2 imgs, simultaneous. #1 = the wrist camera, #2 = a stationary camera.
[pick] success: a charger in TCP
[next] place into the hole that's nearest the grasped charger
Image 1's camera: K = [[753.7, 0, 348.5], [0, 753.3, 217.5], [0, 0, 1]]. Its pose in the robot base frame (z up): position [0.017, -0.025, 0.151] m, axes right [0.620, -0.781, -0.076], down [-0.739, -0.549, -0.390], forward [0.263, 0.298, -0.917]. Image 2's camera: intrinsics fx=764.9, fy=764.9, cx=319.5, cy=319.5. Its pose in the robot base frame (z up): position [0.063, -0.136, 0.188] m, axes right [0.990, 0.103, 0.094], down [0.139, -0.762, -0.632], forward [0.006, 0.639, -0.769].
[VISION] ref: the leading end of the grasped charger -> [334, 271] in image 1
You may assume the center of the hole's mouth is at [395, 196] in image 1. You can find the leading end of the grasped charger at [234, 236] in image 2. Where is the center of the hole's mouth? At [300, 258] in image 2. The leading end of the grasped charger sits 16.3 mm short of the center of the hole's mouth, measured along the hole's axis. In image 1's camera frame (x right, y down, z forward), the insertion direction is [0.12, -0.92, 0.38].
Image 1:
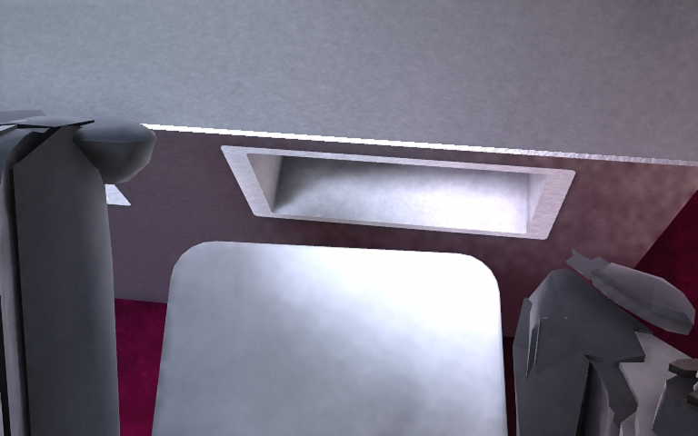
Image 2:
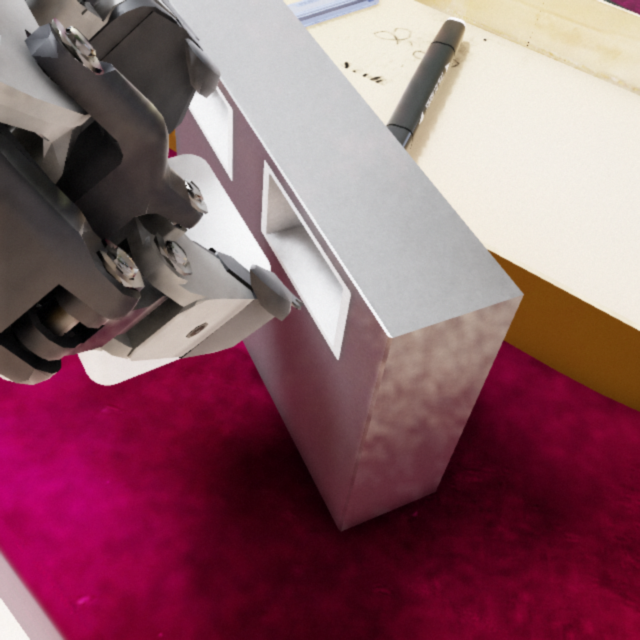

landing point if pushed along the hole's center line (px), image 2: [291, 221]
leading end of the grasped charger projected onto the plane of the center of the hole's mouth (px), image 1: [347, 174]
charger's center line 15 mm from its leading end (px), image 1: [330, 372]
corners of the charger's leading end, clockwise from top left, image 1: [188, 238], [485, 253], [452, 299], [204, 287]
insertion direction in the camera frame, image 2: [0.90, -0.28, 0.34]
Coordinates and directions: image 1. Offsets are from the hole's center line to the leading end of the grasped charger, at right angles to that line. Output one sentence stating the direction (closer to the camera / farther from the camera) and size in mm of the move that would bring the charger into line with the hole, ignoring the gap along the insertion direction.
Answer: Move it 6.0 mm farther from the camera.
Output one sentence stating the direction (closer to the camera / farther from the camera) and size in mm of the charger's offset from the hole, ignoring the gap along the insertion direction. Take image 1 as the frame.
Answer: The charger is 6.0 mm closer to the camera.
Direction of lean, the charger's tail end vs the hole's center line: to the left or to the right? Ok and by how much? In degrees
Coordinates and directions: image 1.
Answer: 6° right
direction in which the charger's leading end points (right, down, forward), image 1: [0.02, -0.92, 0.39]
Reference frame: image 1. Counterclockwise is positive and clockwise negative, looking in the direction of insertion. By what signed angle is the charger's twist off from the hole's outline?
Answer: -9°
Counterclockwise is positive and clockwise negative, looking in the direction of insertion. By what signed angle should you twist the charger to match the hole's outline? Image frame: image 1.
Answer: +9°
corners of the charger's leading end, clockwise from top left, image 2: [202, 153], [276, 271], [265, 318], [199, 207]
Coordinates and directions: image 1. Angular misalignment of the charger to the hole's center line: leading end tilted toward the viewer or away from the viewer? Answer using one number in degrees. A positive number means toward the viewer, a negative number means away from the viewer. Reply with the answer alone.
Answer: -1
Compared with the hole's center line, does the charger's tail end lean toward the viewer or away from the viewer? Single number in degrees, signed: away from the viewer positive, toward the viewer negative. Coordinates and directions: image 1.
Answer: -1
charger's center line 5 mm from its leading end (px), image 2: [217, 242]
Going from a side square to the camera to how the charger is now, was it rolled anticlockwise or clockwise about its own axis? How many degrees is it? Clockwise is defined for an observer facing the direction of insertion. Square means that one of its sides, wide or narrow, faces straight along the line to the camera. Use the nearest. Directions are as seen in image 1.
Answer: 3° clockwise
